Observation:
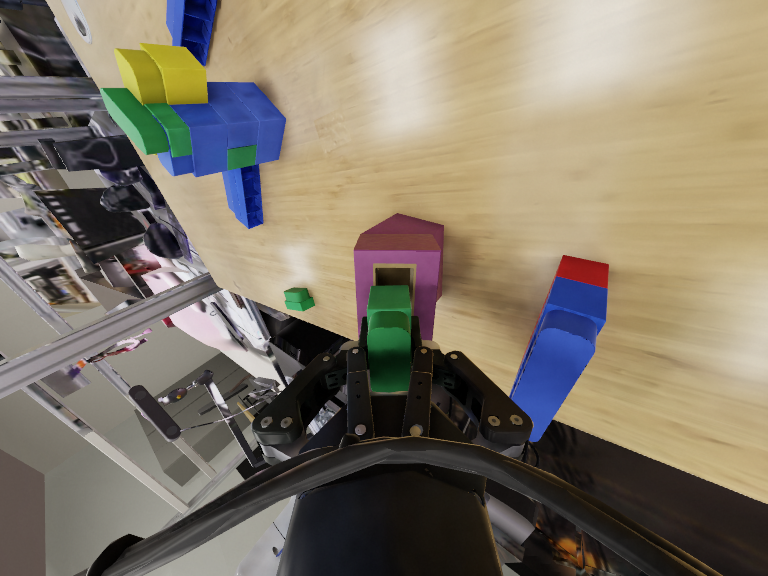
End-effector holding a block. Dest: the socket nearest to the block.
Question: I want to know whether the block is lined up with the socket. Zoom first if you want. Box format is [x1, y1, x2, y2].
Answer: [310, 220, 460, 370]
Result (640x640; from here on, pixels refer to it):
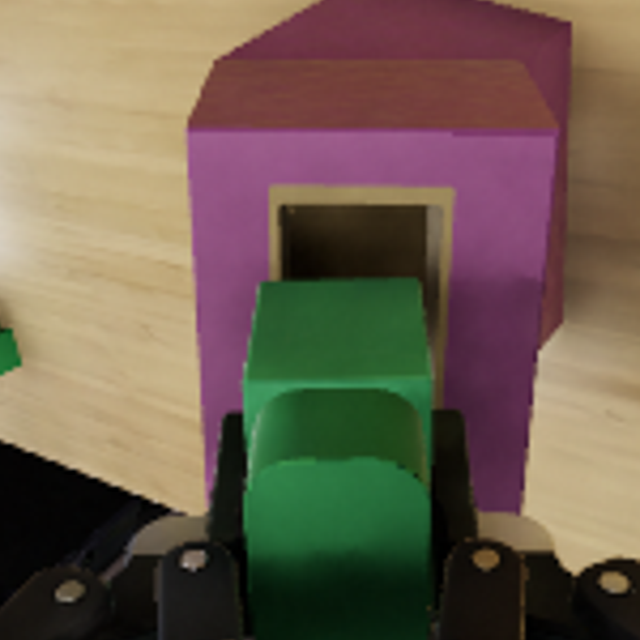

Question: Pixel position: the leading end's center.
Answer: (342, 417)

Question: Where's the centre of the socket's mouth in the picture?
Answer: (358, 348)

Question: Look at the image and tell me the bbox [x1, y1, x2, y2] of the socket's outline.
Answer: [278, 203, 443, 475]

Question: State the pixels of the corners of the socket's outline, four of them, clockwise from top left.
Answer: (278, 203), (443, 204), (429, 475), (283, 474)

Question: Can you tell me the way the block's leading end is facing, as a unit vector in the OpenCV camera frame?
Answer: [0.03, -0.44, 0.90]

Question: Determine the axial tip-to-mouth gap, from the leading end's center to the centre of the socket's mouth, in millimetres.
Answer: 7

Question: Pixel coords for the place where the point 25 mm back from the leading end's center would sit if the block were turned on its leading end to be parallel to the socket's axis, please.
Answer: (341, 490)

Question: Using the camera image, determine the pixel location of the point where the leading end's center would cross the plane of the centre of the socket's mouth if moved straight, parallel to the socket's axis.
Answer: (342, 398)

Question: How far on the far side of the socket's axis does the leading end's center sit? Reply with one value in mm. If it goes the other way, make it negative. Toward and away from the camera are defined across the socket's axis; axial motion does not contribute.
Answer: 12

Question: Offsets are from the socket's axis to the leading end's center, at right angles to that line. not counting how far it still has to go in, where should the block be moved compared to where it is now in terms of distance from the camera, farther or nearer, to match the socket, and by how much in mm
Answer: nearer, 12 mm

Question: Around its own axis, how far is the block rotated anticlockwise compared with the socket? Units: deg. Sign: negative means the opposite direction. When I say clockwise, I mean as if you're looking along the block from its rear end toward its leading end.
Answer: 2

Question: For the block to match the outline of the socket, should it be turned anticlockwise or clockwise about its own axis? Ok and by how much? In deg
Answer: 2° clockwise
